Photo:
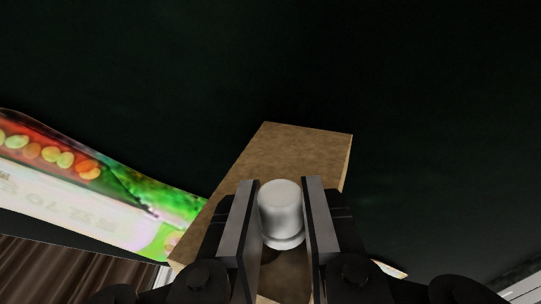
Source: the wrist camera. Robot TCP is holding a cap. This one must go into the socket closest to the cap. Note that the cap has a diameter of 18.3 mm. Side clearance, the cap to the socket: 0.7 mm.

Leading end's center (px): (282, 229)
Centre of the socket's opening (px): (259, 240)
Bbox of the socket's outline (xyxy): [233, 218, 284, 265]
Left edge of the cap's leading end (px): (258, 232)
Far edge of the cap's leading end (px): (279, 210)
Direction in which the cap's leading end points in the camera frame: [0.09, 0.81, 0.58]
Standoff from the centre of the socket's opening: 3.7 mm
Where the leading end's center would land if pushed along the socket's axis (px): (283, 234)
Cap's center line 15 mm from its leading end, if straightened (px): (280, 204)
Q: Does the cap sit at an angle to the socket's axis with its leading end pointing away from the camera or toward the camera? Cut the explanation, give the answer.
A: Toward
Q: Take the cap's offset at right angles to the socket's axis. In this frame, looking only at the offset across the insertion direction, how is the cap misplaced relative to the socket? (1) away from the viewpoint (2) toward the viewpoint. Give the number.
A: 1
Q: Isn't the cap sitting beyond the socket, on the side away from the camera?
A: Yes
